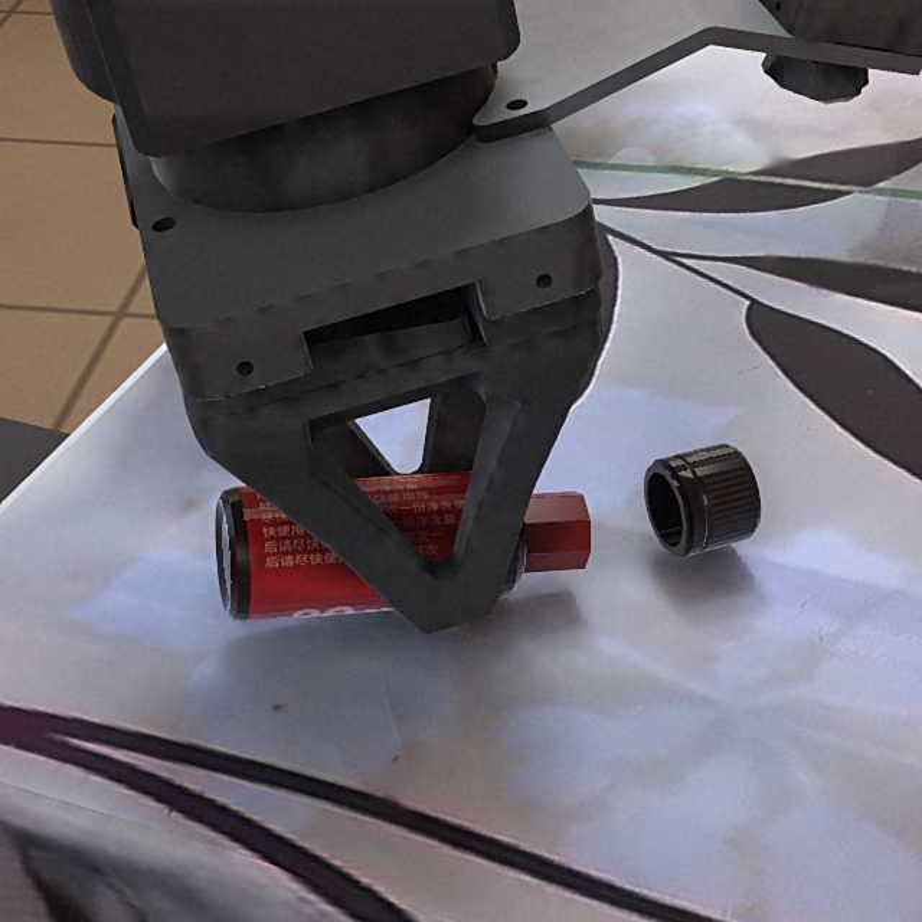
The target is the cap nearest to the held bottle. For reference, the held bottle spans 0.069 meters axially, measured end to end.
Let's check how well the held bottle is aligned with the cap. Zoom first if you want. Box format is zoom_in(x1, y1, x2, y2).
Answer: zoom_in(340, 330, 790, 780)
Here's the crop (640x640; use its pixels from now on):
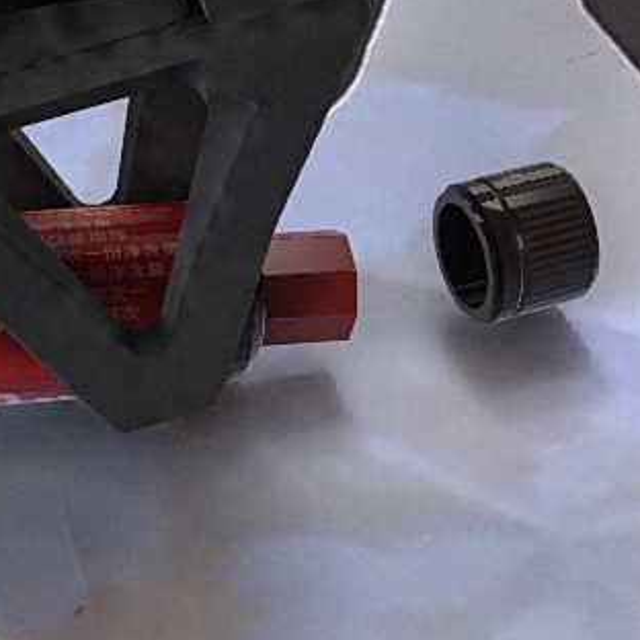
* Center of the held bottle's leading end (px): [341, 284]
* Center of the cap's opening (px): [462, 255]
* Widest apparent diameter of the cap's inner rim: 110 px
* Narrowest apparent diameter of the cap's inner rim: 42 px
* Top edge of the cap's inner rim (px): [448, 202]
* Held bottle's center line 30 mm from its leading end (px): [125, 300]
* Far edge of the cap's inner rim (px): [442, 261]
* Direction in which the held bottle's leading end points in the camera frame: [0.97, -0.06, 0.24]
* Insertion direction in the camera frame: [0.93, -0.23, 0.30]
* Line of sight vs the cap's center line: 67°
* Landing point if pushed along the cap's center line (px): [462, 253]
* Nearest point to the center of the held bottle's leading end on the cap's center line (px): [342, 287]
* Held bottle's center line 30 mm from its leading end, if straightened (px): [135, 338]
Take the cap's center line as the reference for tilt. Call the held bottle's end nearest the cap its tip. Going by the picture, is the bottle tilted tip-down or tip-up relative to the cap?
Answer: tip-down
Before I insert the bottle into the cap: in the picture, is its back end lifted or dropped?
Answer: Lifted
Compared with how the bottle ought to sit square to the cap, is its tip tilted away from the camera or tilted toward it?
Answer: Toward it
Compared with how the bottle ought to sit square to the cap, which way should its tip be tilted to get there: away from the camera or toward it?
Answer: Away from the camera
